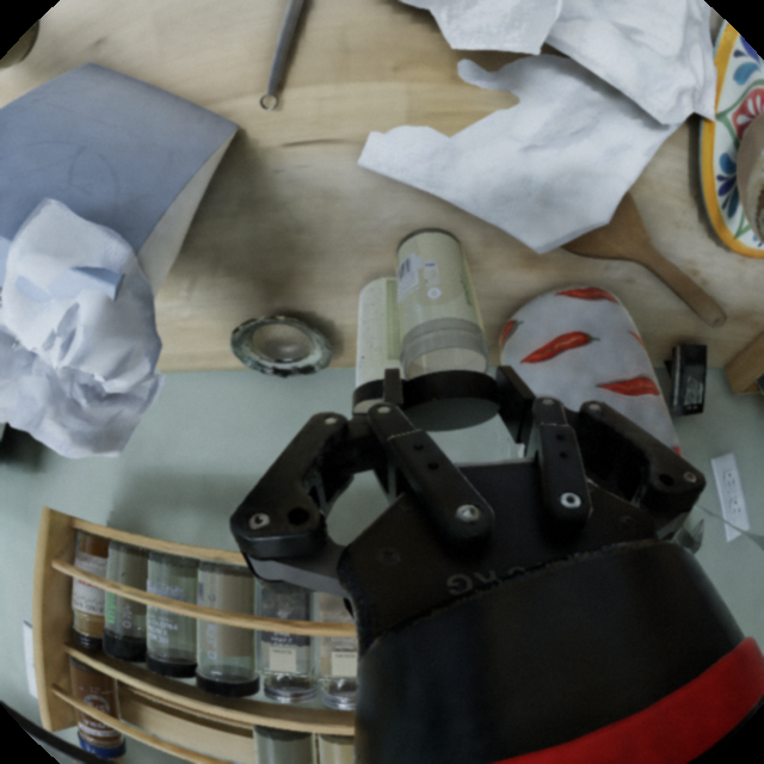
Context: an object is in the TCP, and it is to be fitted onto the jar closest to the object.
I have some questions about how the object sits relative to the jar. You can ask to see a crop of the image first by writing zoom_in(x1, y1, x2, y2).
zoom_in(370, 280, 560, 470)
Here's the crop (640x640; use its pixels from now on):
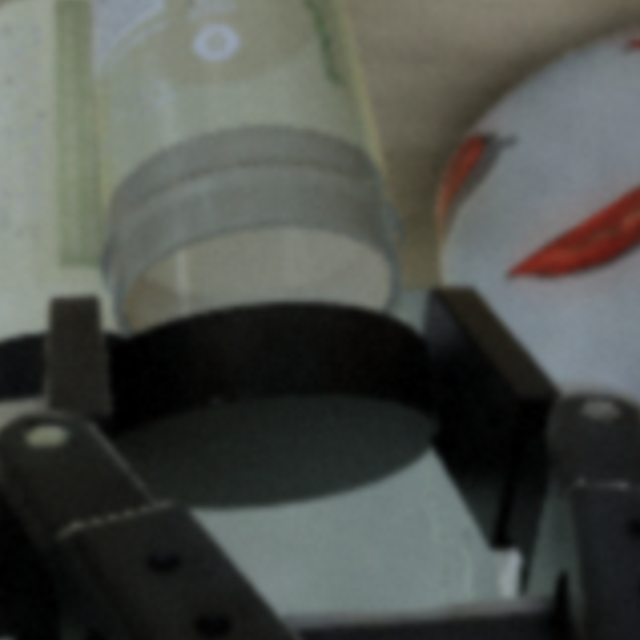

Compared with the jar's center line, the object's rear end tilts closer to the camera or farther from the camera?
Farther

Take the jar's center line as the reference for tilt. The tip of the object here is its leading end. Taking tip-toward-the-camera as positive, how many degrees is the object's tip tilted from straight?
5 degrees

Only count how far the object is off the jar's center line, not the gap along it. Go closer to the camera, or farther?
Farther.

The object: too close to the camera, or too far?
Too close

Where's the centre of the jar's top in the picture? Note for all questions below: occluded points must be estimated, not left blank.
[260, 306]

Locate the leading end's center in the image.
[256, 378]

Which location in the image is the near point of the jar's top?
[249, 221]

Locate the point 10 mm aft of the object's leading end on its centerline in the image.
[262, 442]

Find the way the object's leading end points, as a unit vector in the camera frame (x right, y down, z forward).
[-0.03, -0.91, 0.42]

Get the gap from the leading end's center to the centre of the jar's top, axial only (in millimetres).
15

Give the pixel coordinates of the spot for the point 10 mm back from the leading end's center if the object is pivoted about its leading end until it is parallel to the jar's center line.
[262, 439]

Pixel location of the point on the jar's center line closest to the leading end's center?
[270, 389]

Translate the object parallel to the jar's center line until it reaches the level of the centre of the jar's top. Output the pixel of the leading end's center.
[246, 295]
